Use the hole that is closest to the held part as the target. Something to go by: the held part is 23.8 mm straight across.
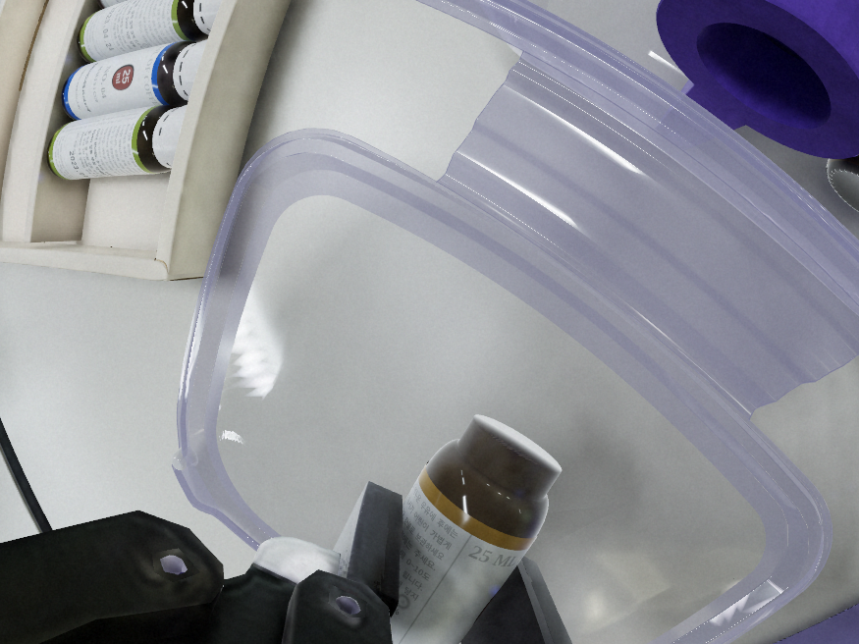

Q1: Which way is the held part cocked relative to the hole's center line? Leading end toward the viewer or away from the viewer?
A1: away
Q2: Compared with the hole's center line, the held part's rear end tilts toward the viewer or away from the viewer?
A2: toward
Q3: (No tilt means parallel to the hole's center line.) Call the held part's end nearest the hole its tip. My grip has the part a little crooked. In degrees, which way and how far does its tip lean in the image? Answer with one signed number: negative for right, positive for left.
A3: 3°
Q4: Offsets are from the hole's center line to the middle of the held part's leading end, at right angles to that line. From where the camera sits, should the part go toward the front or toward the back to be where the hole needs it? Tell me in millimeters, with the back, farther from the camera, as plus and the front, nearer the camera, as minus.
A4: -3.2 mm
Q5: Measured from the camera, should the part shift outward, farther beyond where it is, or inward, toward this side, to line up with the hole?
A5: Inward
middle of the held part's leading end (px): [518, 442]
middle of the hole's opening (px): [762, 77]
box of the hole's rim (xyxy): [696, 22, 830, 128]
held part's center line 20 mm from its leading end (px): [460, 532]
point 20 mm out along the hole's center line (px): [708, 160]
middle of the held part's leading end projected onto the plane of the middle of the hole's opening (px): [759, 86]
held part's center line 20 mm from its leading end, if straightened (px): [459, 525]
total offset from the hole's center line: 0.0032 m
